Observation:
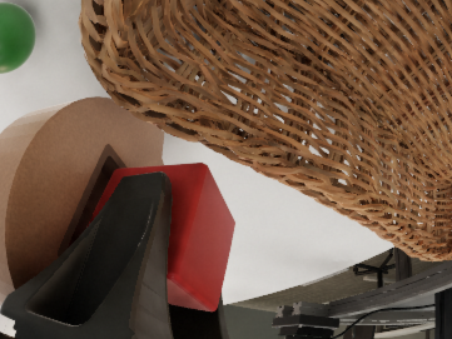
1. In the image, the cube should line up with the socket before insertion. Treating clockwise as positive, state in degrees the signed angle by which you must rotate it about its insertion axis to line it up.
-4°
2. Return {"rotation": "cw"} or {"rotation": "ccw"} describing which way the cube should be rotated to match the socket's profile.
{"rotation": "ccw"}
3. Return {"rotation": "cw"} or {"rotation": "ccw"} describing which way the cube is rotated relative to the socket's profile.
{"rotation": "cw"}
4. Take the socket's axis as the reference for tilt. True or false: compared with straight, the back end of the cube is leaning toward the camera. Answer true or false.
true
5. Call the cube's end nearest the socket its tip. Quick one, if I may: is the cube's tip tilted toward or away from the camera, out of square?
Away
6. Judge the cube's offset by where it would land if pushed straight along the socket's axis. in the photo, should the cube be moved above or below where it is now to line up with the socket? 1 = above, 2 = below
1
